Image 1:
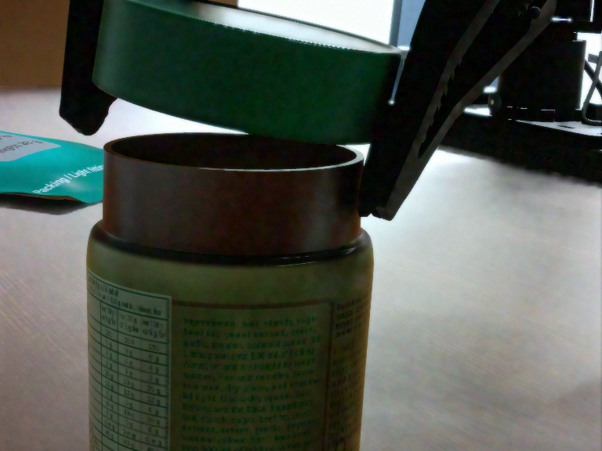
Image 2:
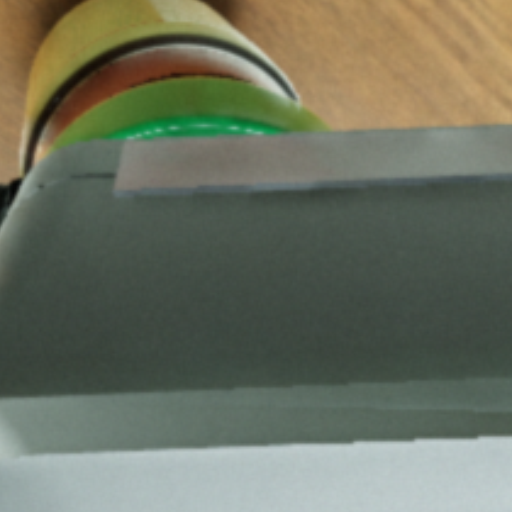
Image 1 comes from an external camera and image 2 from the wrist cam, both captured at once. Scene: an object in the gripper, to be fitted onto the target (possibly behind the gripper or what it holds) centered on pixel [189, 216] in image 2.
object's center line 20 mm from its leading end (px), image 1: (255, 19)
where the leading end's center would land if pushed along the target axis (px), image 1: (237, 148)
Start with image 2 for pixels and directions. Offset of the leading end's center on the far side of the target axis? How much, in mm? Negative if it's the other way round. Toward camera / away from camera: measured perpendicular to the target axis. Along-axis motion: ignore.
+1.2
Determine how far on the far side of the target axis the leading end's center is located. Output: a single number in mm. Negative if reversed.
+1.2
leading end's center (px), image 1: (238, 106)
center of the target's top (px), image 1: (234, 149)
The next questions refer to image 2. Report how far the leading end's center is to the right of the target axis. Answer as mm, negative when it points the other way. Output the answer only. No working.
-0.5
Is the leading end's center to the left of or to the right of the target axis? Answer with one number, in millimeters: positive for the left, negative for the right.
+0.5
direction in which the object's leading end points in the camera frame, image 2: [-0.02, -0.34, 0.94]
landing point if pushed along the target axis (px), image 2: (188, 222)
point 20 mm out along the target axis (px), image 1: (237, 61)
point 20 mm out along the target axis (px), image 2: (210, 270)
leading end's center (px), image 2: (198, 246)
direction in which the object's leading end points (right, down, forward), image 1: [-0.21, 0.95, 0.24]
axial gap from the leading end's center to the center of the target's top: 9.6 mm
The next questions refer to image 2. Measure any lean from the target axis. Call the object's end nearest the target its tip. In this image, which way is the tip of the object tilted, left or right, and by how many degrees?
Right, 9 degrees
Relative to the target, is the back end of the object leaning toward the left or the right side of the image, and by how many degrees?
Toward the left side, 9 degrees
